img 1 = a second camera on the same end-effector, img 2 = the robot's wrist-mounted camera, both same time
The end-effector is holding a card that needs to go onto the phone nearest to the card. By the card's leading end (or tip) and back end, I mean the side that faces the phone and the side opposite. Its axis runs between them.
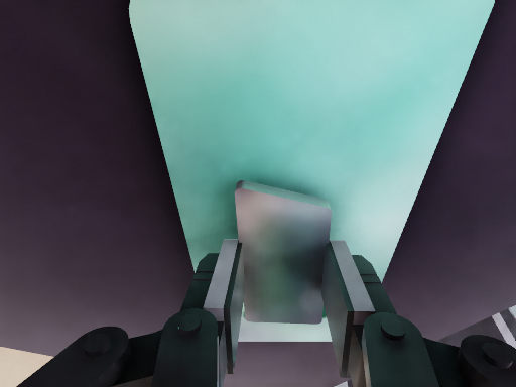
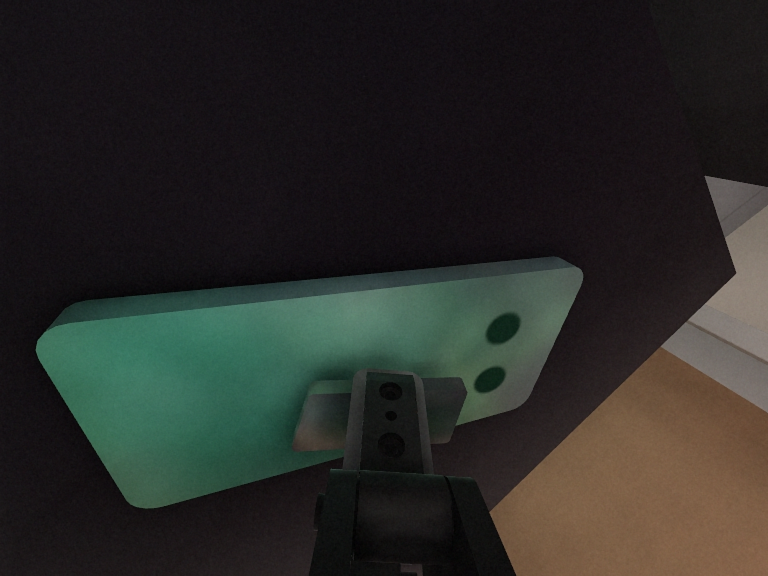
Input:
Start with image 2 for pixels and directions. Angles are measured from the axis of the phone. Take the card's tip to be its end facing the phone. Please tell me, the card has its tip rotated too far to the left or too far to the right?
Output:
Too far to the right.
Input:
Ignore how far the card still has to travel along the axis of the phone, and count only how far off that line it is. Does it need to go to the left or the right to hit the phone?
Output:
right
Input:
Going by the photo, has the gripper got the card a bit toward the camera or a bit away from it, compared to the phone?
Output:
A bit away from the camera, 3.0 mm.
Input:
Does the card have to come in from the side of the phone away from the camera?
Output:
Yes
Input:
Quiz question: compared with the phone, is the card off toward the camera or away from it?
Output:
Away from it
